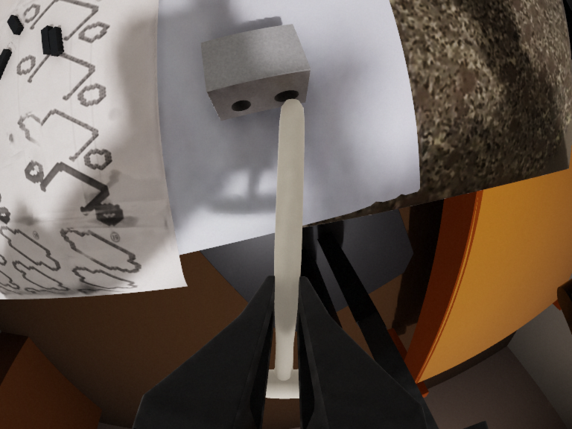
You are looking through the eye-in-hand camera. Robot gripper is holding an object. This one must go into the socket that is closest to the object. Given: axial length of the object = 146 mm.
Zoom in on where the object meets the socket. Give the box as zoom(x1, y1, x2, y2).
zoom(250, 60, 380, 190)
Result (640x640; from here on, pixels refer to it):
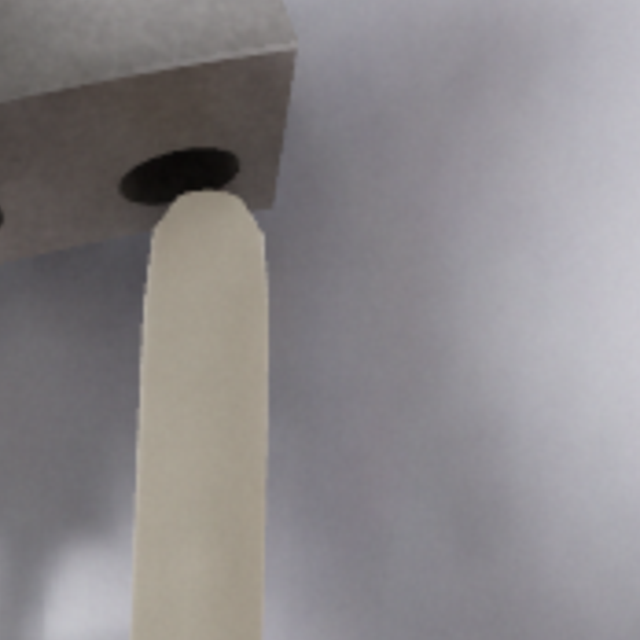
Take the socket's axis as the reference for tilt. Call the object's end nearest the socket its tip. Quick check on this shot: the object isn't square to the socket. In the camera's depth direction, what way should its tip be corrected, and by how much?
Toward the camera, 3.2°
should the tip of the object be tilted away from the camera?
no
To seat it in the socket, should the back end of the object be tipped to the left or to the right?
right
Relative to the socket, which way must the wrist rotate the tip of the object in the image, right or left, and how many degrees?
Left, 15.0 degrees
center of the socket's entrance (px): (179, 176)
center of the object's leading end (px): (209, 203)
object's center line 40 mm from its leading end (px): (198, 573)
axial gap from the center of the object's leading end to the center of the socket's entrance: 3.5 mm
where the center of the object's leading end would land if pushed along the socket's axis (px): (200, 176)
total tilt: 15.3 degrees
